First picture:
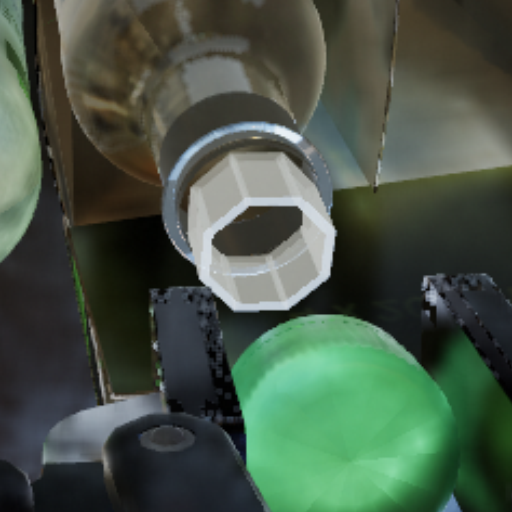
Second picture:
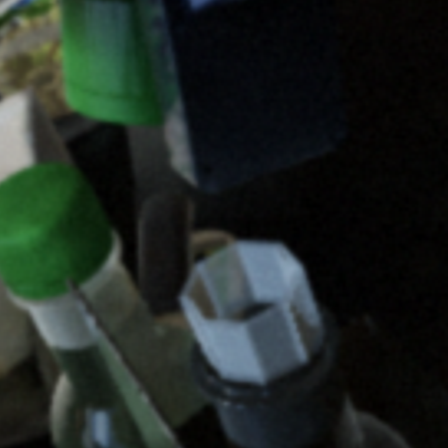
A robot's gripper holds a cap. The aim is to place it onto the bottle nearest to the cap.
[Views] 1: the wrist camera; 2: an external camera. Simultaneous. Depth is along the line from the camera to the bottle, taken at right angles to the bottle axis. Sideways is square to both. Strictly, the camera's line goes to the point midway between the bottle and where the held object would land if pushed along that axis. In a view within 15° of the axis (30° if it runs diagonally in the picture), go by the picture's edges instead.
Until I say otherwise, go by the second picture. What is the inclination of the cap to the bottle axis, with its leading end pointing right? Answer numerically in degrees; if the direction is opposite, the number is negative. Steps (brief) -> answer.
Leading end at [161, 95]
10 mm back along its center line: [159, 24]
If it were straight, that would be at [134, 33]
The difference has a component of 26.7 px right
At about 7.65 px/mm, that's 26.7 / 7.65 = 3.5 mm
Its tail end leans asin(3.5 / 10) = 20° that way, so its leading end points left
=> -20
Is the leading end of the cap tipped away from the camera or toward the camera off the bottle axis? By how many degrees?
Toward, 10 deg
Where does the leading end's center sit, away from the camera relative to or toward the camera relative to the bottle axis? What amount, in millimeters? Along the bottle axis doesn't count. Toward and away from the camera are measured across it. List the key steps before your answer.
The second picture: leading end at [161, 95], bottle at [240, 282]
The first picture: leading end at [323, 417], bottle at [267, 255]
Let g be the gap along the axis, d the offset away from the second picture's camera, and s the offset to the right in the second picture
s ≈ -0.6 mm
In the second picture it looks 27.5 mm out along the axis: 0.75 g + 0.66 d = 27.5
In the first picture it looks 20.7 mm out along the axis: 0.56 g - 0.46 d - 0.69 s = 20.7
Solving: g = 36.4 mm, d = 0.3 mm
=> Away, 0.3 mm
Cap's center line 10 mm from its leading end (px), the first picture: [338, 442]
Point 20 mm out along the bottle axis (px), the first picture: [297, 335]
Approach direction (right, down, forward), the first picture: [-0.09, -0.51, 0.86]
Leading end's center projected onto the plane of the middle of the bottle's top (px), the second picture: [236, 282]
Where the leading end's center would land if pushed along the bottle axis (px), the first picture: [264, 258]
